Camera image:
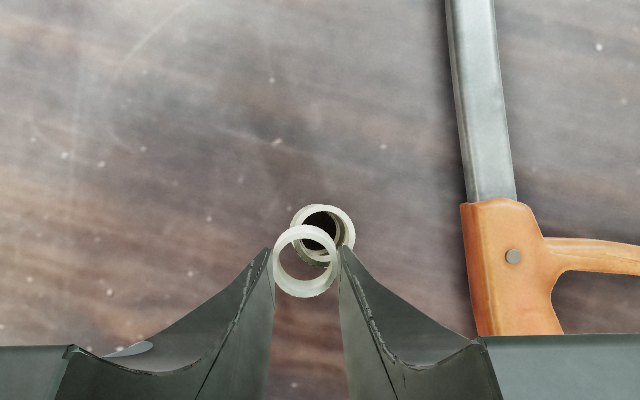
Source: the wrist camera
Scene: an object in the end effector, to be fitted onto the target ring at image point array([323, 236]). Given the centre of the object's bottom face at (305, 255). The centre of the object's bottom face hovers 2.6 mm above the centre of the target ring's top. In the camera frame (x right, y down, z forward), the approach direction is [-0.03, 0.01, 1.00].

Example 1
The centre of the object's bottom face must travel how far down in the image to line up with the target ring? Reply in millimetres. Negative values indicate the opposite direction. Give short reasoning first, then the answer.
Leading end at (305, 255), target ring at (323, 236)
Gap along the axis ≈ 2.6 mm
Pushed straight on, it lands at (305, 255)
Its miss has a component of 18.7 px down in the image
Scale that way ≈ 2.98 px/mm
Offset = 18.7 / 2.98 = 6.3 mm
So: -6.3
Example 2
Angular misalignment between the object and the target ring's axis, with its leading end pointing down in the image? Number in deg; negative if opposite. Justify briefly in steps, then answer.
Leading end at (305, 255)
10 mm back along its center line: (304, 265)
If it were straight, that would be at (304, 259)
The difference has a component of 5.6 px down in the image
At about 3.24 px/mm, that's 5.6 / 3.24 = 1.7 mm
Its back end leans asin(1.7 / 10) = 10° that way, so its leading end points up in the image
So: -10
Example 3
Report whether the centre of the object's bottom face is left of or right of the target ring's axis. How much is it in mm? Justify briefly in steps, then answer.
Leading end at (305, 255), target ring at (323, 236)
Gap along the axis ≈ 2.6 mm
Pushed straight on, it lands at (305, 255)
Its miss has a component of 18.9 px left
Scale that way ≈ 2.97 px/mm
Offset = 18.9 / 2.97 = 6.4 mm
So: 6.4 mm left
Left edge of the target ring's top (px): (292, 236)
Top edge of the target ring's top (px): (323, 204)
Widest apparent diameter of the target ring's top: 63 px
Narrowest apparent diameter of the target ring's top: 62 px
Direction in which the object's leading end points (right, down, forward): [-0.01, -0.16, 0.99]
